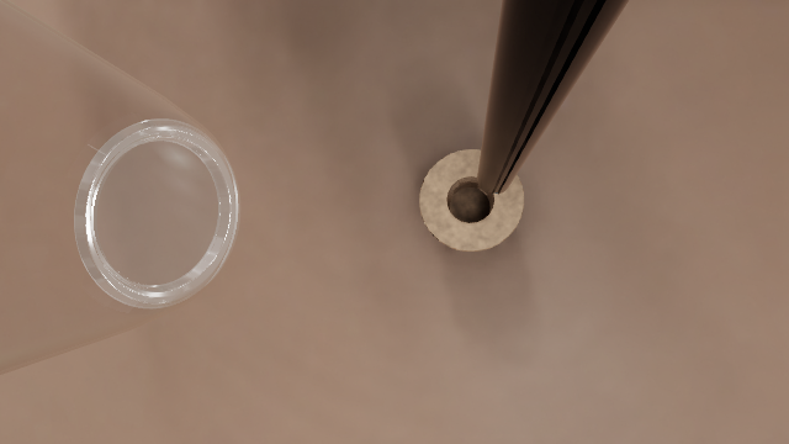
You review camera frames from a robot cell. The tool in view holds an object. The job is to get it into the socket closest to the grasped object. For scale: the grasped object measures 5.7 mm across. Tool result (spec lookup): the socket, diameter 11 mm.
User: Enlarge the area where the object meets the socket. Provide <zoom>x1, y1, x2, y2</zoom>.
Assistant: <zoom>420, 110, 550, 240</zoom>
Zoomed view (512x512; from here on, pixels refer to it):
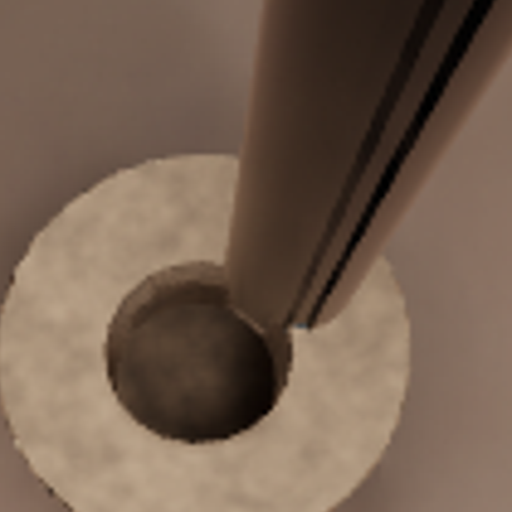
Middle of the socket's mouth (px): x=197, y=352
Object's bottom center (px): x=291, y=269
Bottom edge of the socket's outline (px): x=198, y=444
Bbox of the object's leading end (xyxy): [224, 205, 359, 333]
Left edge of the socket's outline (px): x=103, y=354
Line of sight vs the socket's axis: 7°

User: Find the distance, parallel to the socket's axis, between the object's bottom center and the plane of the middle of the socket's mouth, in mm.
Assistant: Hard to tell when looking along the axis: about 21 to 32 mm. A side view would settle it.
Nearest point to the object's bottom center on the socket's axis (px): x=202, y=288
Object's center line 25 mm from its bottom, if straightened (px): x=357, y=105
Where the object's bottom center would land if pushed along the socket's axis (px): x=263, y=338

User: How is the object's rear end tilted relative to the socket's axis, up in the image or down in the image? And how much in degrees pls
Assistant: Up, 1°

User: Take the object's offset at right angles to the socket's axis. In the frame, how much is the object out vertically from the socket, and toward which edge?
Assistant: 0.7 mm, toward the top edge

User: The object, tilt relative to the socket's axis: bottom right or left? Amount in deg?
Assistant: 0°

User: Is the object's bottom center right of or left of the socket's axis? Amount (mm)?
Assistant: Right, 3.8 mm

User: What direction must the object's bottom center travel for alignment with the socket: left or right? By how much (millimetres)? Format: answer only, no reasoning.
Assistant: Left, 3.8 mm
